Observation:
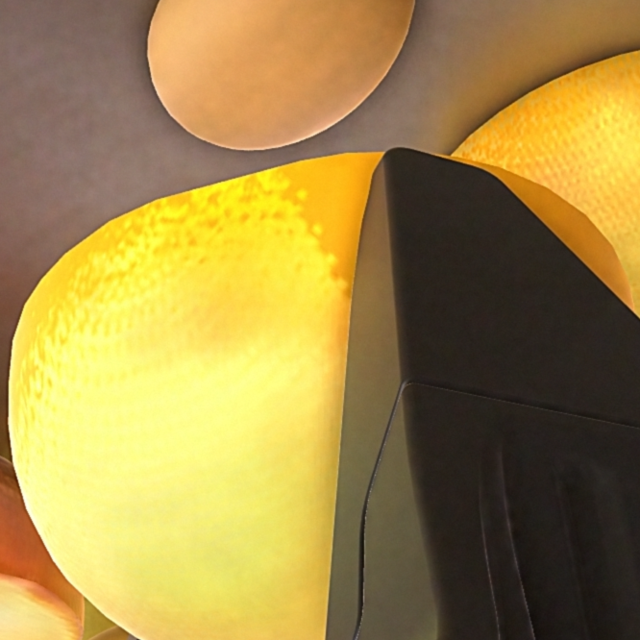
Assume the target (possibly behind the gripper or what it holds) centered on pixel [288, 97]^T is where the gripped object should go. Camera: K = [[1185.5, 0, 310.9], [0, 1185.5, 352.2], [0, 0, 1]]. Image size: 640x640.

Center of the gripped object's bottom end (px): (324, 367)
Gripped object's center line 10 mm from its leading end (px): (332, 446)
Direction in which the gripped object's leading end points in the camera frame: [-0.07, -0.79, 0.60]
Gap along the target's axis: 36 mm
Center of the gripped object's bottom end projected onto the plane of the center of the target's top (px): (296, 121)
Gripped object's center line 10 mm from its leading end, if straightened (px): (334, 449)
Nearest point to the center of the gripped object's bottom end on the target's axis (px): (315, 346)

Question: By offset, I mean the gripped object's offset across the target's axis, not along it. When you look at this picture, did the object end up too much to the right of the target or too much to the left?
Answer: right

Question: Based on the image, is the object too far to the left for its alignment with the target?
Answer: No

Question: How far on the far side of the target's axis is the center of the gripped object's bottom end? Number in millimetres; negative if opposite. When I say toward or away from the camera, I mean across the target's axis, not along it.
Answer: 4

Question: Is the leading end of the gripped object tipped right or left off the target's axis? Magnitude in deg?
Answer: Right, 1°

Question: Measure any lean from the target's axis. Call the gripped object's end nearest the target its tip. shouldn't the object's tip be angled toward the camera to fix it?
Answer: yes
